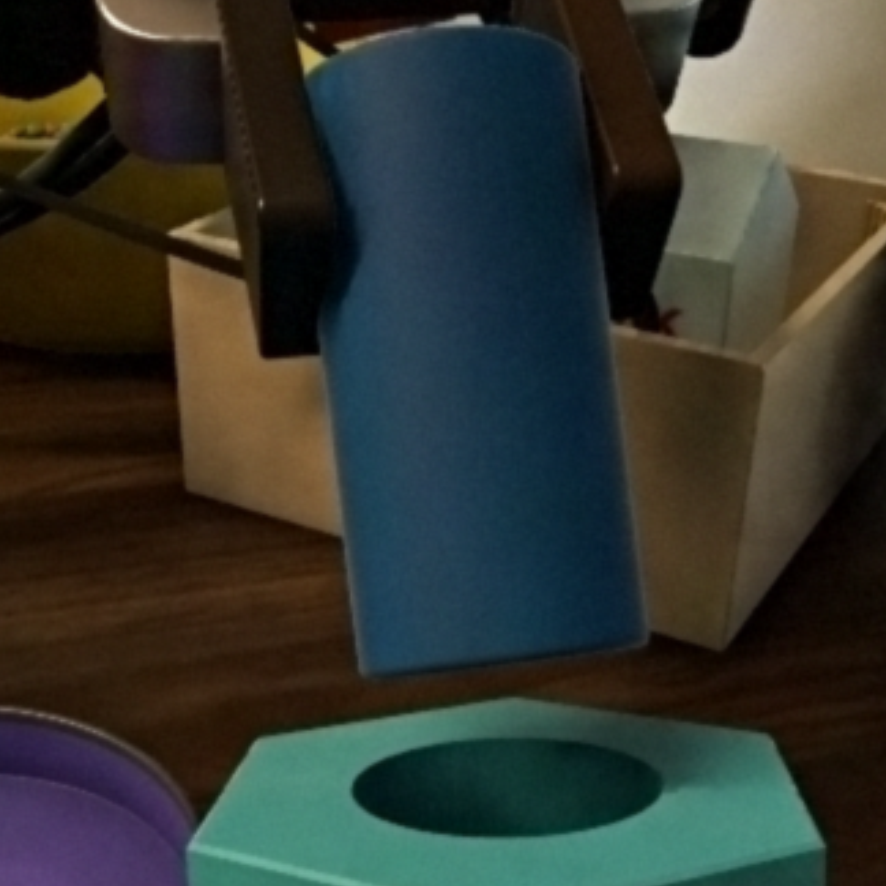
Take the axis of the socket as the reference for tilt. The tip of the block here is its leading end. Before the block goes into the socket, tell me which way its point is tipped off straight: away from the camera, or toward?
Toward

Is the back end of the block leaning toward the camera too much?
No

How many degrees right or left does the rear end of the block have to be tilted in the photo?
6.0° right.

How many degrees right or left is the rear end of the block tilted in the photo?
6.0° left.
